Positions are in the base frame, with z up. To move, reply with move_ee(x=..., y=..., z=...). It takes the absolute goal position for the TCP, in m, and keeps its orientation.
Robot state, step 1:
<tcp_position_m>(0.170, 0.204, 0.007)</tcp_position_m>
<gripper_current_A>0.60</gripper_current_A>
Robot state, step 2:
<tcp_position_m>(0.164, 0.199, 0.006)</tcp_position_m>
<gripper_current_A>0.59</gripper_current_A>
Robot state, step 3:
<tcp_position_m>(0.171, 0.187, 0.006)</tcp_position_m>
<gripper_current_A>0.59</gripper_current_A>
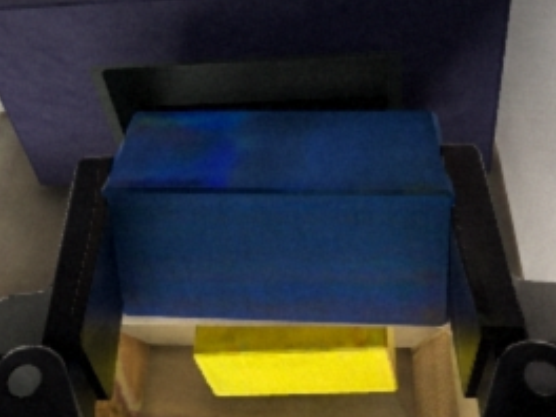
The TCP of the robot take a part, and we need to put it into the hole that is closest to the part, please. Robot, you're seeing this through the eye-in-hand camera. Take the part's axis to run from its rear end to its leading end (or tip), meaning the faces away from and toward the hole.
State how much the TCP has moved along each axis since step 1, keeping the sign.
(0.001, -0.017, -0.001)
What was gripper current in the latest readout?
0.59 A
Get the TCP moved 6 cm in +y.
move_ee(x=0.171, y=0.247, z=0.006)
